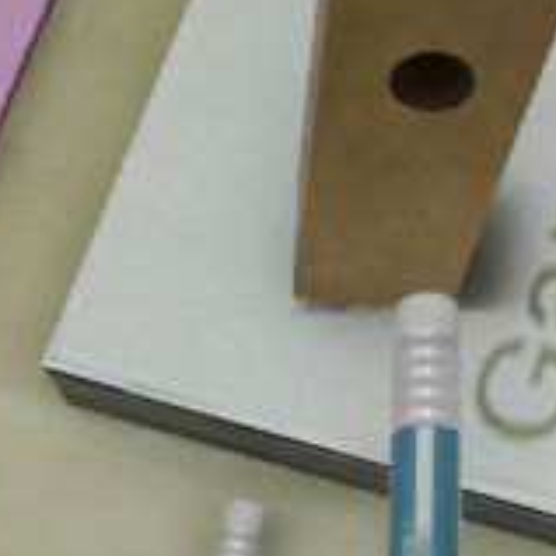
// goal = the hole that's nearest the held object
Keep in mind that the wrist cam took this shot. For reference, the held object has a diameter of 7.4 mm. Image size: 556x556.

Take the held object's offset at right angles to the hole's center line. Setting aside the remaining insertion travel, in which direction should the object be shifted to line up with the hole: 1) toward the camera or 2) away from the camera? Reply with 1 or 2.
1

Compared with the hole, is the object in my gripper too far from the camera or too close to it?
It's too far from the camera.
